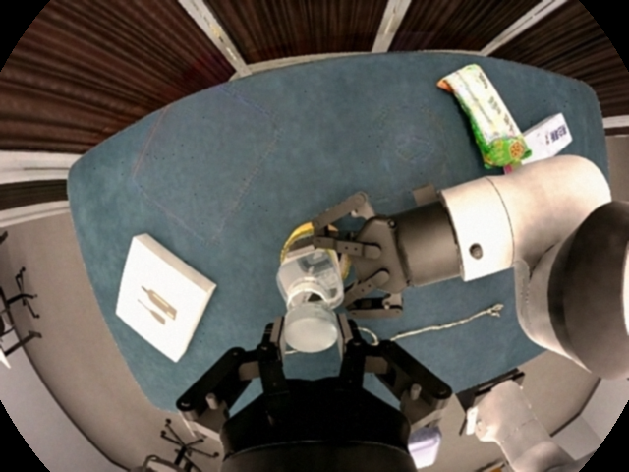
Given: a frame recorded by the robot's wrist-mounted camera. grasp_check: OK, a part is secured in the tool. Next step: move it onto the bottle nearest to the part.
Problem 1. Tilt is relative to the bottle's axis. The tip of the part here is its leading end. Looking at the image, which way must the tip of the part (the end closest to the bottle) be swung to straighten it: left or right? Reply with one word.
right
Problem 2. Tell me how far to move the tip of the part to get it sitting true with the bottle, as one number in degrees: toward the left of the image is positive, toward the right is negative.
-7°
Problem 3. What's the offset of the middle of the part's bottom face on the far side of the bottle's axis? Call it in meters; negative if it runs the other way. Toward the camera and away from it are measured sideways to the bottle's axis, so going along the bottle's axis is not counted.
+0.005
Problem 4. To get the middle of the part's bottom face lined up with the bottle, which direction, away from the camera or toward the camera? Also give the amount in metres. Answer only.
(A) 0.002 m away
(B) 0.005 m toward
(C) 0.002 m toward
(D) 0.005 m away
B
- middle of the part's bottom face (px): (310, 320)
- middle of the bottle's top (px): (307, 308)
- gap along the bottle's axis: 0.010 m
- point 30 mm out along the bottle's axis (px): (304, 328)
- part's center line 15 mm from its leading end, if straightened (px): (309, 330)
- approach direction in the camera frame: [0.04, -0.20, 0.98]
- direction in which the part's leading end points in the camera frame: [-0.05, -0.44, 0.90]
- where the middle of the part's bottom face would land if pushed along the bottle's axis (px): (311, 314)
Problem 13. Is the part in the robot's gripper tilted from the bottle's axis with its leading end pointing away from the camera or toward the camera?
toward
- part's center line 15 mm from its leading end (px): (311, 334)
